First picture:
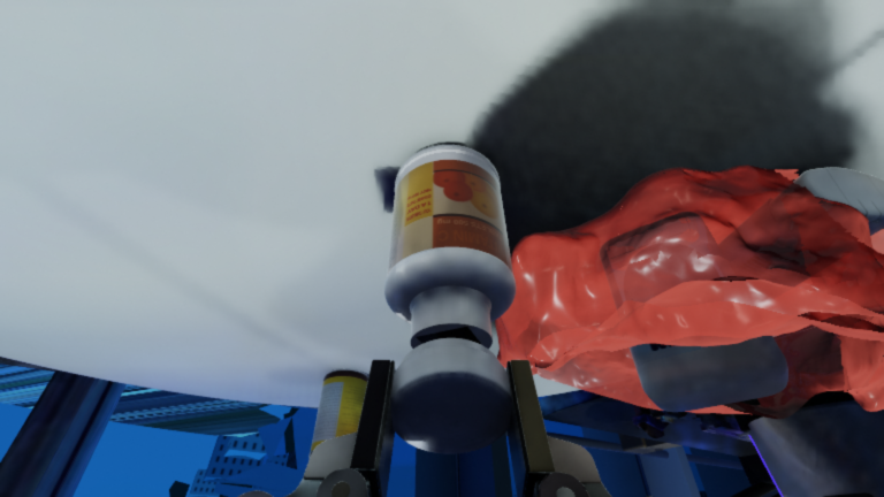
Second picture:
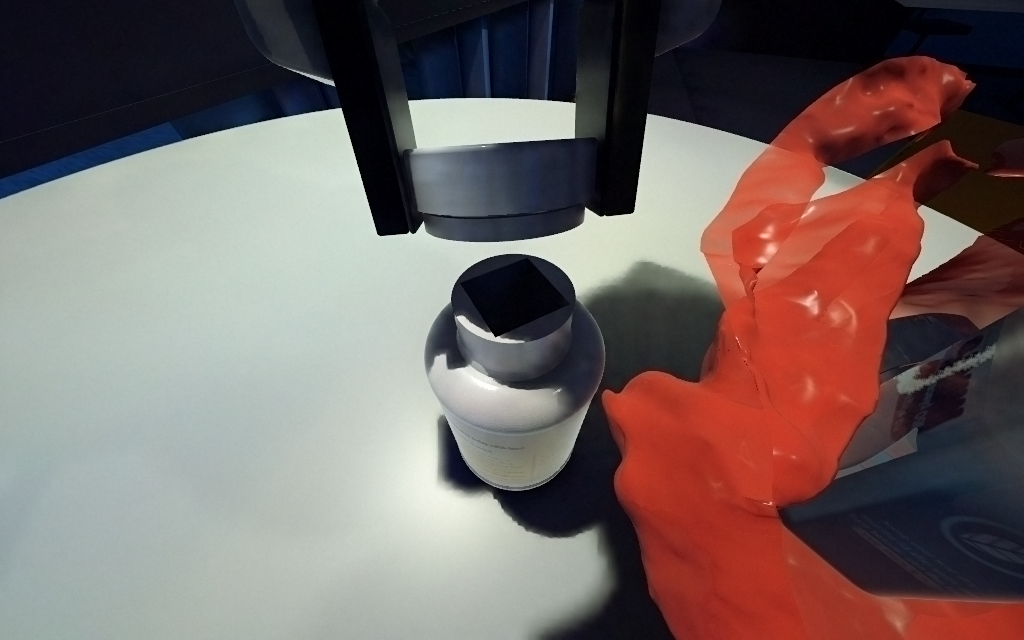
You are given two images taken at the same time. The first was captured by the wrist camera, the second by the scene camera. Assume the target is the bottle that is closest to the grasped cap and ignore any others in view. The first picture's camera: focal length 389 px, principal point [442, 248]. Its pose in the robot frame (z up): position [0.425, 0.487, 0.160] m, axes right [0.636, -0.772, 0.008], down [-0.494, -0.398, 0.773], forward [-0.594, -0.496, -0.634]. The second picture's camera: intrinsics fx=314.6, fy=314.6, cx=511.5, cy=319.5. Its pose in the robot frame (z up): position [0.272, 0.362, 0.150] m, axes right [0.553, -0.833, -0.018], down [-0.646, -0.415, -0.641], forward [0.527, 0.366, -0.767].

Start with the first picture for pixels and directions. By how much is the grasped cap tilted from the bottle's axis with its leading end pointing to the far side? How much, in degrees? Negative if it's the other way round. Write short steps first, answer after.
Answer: If it were straight, the grasped cap would be seen about 69° from end-on
It's seen about 48° from end-on
Its back end leans 69 - 48 = 21° to the near side, so its leading end points to the far side
Final answer: 21
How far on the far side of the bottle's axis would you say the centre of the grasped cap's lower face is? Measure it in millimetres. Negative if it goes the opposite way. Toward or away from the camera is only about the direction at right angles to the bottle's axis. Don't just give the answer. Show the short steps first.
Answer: The first picture: leading end at [450, 377], bottle at [451, 343]
The second picture: leading end at [504, 220], bottle at [513, 292]
Let g be the gap along the axis, d the offset away from the first picture's camera, and s the offset to the right in the first picture
s ≈ -0.8 mm
In the first picture it looks 11.4 mm out along the axis: 0.9 g + 0.43 d = 11.4
In the second picture it looks 16.8 mm out along the axis: 0.7 g - 0.7 d + 0.08 s = 16.8
Solving: g = 16.4 mm, d = -7.7 mm
Final answer: -7.7
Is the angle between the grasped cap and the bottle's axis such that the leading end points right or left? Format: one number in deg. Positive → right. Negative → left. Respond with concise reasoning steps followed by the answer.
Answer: Leading end at [450, 377]
10 mm back along its center line: [450, 401]
If it were straight, that would be at [450, 407]
The difference has a component of 0.2 px right
At about 3.06 px/mm, that's 0.2 / 3.06 = 0.1 mm
Its back end leans asin(0.1 / 10) = 1° that way, so its leading end points left
Final answer: -1
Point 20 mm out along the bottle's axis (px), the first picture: [452, 395]
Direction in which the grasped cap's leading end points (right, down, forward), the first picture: [-0.01, -0.50, 0.87]
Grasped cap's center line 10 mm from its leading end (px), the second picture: [501, 173]
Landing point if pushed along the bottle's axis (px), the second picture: [506, 273]
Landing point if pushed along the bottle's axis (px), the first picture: [449, 334]
